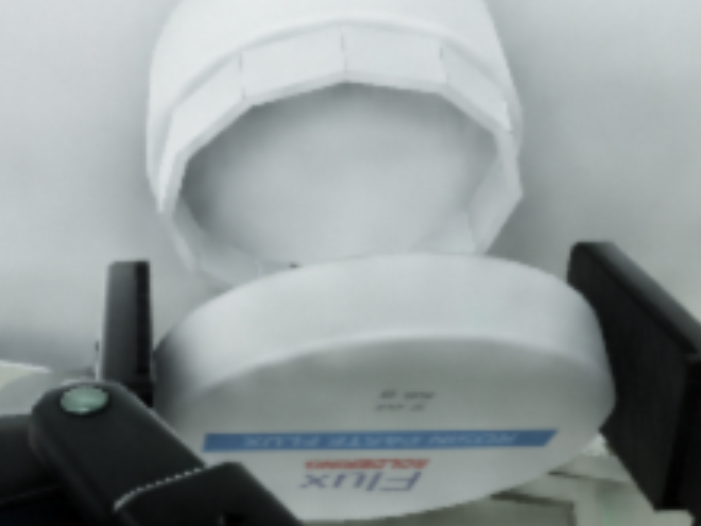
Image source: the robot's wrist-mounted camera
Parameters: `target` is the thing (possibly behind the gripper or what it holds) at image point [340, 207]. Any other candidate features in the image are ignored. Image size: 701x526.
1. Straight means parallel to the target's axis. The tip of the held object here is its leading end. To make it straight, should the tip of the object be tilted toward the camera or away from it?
The tip should be tilted 7° away from the camera.
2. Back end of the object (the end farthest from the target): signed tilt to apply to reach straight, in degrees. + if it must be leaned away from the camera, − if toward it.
-7°
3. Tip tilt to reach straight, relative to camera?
7° away from the camera.
